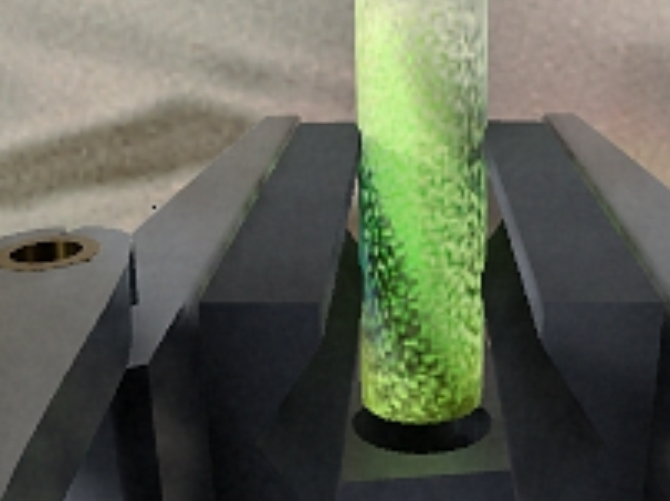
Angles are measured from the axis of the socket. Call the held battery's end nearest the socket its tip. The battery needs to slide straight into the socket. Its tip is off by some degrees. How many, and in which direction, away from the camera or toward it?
3 degrees, toward the camera.
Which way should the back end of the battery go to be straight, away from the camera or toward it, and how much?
Toward the camera, 3 degrees.
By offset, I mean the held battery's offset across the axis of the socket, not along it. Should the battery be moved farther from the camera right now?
No
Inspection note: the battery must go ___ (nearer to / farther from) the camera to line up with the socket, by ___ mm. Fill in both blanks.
Nearer to, 3 mm
